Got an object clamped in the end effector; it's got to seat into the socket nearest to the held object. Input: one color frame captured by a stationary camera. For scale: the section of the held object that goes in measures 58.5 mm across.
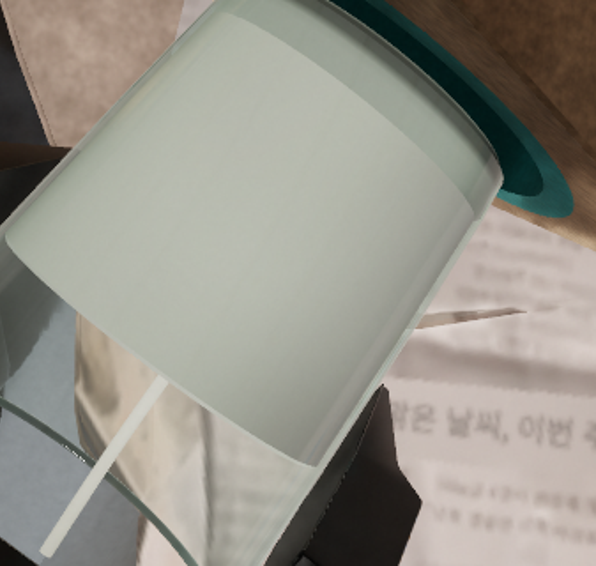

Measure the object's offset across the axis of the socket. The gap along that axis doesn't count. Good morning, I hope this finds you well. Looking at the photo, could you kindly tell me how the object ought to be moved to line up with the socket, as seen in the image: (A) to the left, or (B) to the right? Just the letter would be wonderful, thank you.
B
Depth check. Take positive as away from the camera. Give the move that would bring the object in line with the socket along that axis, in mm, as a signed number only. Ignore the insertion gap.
+2.6
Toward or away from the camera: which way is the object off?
Toward the camera
